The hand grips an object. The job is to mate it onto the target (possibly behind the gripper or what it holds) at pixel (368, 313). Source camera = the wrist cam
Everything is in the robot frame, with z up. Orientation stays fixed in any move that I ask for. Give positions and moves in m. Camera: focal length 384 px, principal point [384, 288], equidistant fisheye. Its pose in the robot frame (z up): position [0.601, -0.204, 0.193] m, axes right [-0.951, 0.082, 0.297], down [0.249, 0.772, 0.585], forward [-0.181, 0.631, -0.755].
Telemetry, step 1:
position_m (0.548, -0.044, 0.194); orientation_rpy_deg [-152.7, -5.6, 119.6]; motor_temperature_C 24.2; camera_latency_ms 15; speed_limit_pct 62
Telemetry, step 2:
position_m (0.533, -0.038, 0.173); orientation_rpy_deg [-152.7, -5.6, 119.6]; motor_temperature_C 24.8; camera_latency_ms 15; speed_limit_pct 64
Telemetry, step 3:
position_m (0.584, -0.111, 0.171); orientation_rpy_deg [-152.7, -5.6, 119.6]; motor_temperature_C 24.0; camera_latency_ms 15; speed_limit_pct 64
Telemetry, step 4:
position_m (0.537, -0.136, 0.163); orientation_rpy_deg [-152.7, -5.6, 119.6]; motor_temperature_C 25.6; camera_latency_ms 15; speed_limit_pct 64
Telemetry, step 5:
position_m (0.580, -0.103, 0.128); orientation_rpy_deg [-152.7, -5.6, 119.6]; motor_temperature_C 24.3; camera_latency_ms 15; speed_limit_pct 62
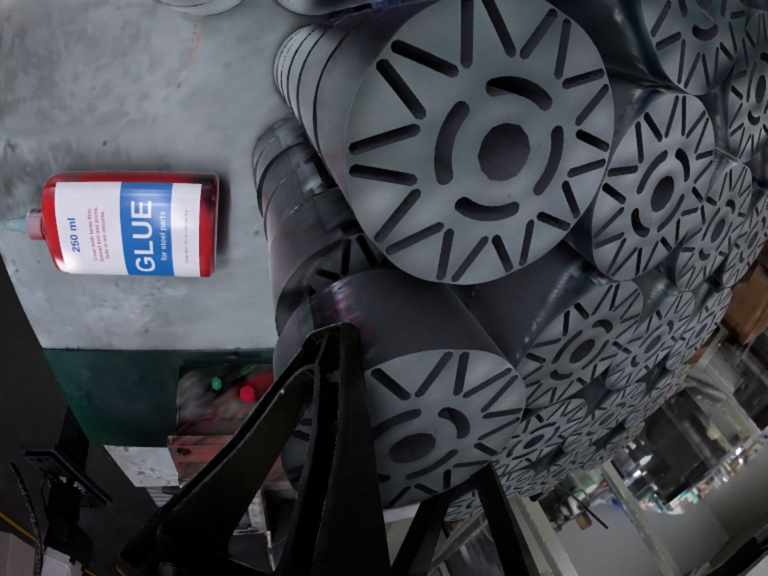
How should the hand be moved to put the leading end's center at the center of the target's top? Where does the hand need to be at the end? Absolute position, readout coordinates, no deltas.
(0.577, -0.106, 0.106)

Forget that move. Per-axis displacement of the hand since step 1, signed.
(0.032, -0.059, -0.066)

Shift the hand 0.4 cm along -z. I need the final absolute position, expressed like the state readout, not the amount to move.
(0.580, -0.103, 0.124)

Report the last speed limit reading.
62%
